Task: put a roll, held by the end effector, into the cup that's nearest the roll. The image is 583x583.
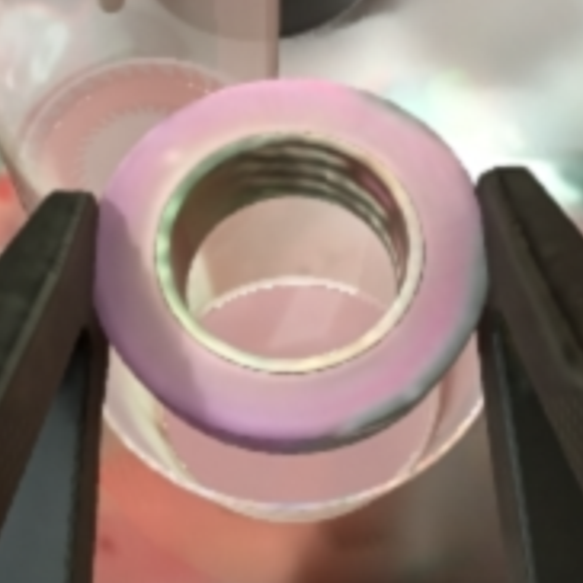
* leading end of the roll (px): [291, 288]
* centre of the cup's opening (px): [291, 305]
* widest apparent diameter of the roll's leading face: 352 px
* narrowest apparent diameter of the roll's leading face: 316 px
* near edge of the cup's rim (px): [298, 506]
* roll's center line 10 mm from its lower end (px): [290, 265]
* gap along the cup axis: 5.6 mm
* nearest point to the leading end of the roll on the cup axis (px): [290, 291]
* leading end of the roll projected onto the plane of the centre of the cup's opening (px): [292, 303]
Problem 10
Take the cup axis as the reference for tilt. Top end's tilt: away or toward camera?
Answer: toward
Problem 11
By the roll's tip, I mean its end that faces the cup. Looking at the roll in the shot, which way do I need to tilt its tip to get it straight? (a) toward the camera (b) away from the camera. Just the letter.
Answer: a
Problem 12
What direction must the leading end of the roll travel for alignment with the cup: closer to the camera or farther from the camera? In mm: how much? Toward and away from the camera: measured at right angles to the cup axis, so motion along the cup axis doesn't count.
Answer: 0.3 mm closer
